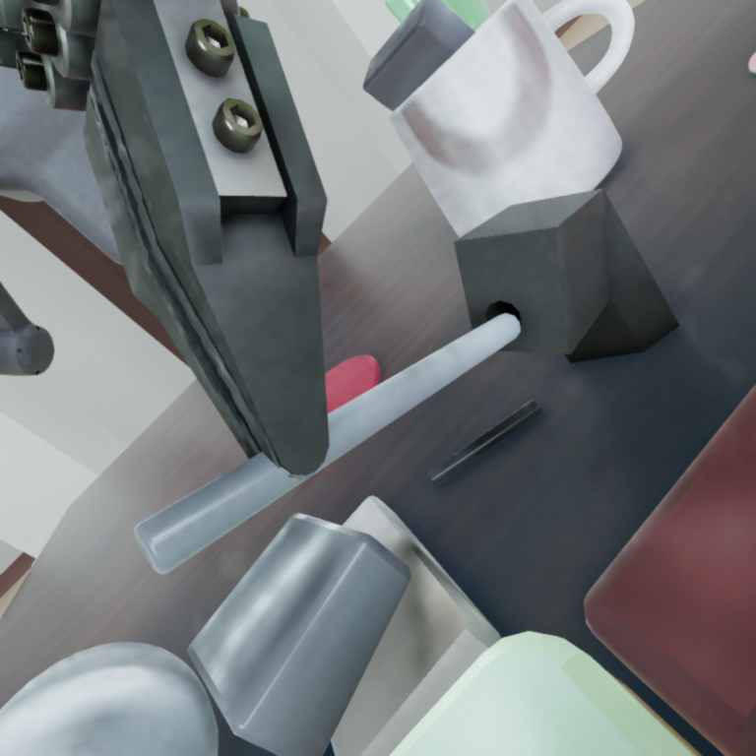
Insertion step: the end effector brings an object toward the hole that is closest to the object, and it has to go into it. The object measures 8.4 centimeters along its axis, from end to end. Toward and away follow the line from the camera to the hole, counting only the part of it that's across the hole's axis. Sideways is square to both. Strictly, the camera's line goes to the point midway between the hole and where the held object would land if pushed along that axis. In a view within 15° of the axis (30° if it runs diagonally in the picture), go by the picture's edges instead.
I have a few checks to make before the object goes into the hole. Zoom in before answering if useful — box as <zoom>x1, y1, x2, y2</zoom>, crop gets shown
<zoom>430, 260, 570, 400</zoom>
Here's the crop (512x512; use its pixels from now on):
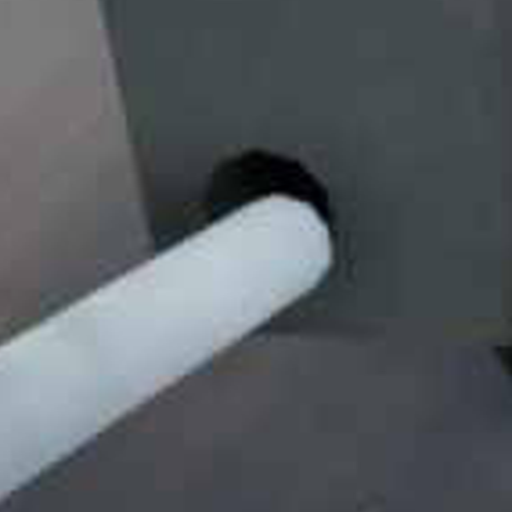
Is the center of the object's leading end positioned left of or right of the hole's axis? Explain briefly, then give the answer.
Leading end at [288, 241], hole at [266, 215]
Gap along the axis ≈ 2.0 mm
Pushed straight in, it lands at [301, 227]
Its miss has a component of 33.7 px right
Scale that way ≈ 15.68 px/mm
Offset = 33.7 / 15.68 = 2.1 mm
Answer: right
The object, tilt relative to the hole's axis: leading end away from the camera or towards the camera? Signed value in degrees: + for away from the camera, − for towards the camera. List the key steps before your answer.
If it were straight, the object would be seen about 35° from end-on
It's seen about 33° from end-on
Its rear end leans 35 - 33 = 2° towards the camera, so its leading end points away from the camera
Answer: 2
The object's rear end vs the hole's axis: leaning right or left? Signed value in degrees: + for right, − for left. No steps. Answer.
-8
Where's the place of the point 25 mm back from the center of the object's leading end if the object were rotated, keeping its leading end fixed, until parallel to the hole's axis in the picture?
[92, 441]
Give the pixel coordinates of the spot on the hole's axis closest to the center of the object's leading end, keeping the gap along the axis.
[253, 228]
